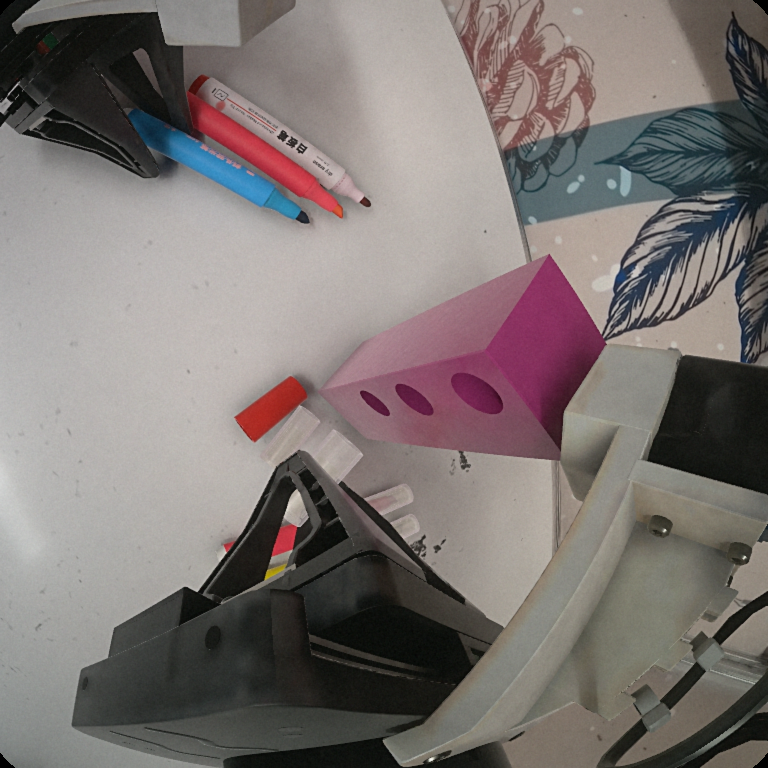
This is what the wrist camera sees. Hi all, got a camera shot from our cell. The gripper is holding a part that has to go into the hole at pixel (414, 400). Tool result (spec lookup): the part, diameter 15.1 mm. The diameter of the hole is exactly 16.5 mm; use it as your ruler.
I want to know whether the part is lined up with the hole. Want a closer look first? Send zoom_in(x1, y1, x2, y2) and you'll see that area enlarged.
zoom_in(230, 330, 470, 570)
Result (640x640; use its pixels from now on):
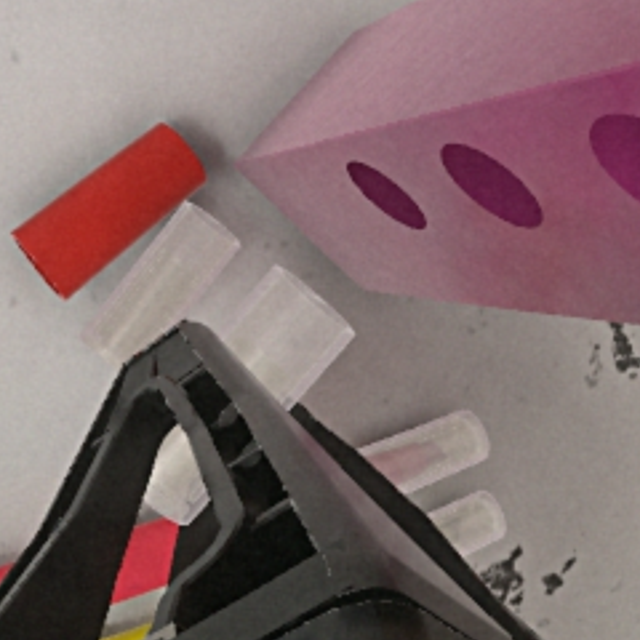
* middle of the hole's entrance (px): (490, 186)
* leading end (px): (315, 299)
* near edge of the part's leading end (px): (317, 294)
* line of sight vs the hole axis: 69°
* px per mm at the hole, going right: 7.6
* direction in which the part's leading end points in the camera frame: [0.64, -0.72, 0.28]
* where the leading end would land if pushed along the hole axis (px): (414, 180)
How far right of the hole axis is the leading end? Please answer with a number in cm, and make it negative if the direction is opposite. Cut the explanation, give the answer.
-0.9
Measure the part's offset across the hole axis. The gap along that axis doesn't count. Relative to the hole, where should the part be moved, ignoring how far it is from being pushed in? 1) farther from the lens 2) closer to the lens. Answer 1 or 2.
2
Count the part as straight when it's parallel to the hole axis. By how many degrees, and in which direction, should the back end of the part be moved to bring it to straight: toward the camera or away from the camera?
4°, toward the camera
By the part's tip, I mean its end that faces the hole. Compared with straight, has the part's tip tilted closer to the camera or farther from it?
Closer to the camera.
